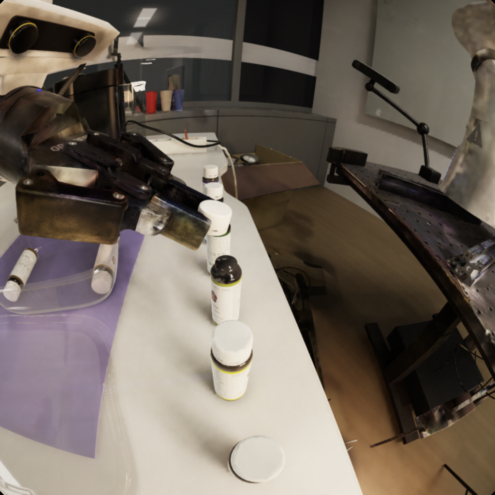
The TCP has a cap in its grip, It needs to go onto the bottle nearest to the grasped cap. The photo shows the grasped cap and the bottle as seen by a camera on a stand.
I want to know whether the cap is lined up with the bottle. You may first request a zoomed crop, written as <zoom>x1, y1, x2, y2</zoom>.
<zoom>150, 190, 260, 300</zoom>
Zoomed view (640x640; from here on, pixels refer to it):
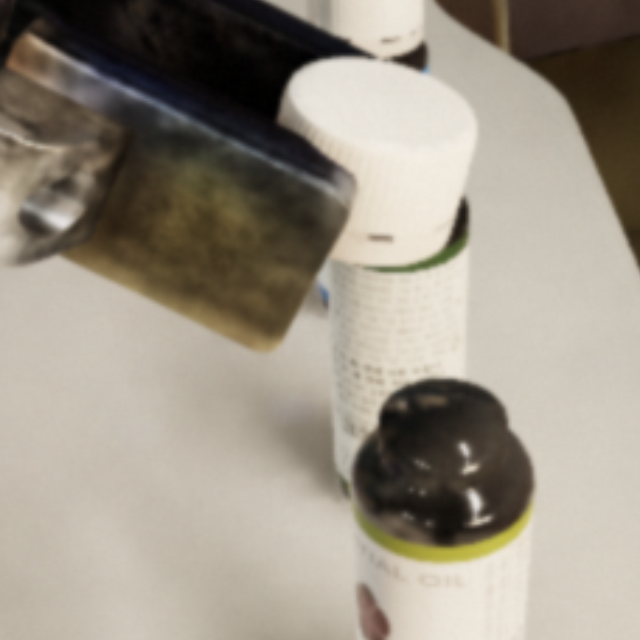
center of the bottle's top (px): [443, 418]
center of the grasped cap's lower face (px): [356, 210]
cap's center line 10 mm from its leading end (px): [375, 132]
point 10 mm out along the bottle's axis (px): [444, 354]
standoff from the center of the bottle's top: 30.6 mm
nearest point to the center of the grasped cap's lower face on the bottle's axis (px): [448, 206]
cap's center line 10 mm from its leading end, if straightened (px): [355, 130]
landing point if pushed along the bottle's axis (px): [361, 422]
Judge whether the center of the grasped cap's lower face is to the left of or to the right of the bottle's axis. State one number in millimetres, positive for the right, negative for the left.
-10.1
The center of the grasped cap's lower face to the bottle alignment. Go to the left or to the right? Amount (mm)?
10.1 mm right
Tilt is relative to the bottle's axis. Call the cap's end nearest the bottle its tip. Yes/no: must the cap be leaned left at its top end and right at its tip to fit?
yes
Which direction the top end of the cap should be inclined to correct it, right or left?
It should be inclined to the left.
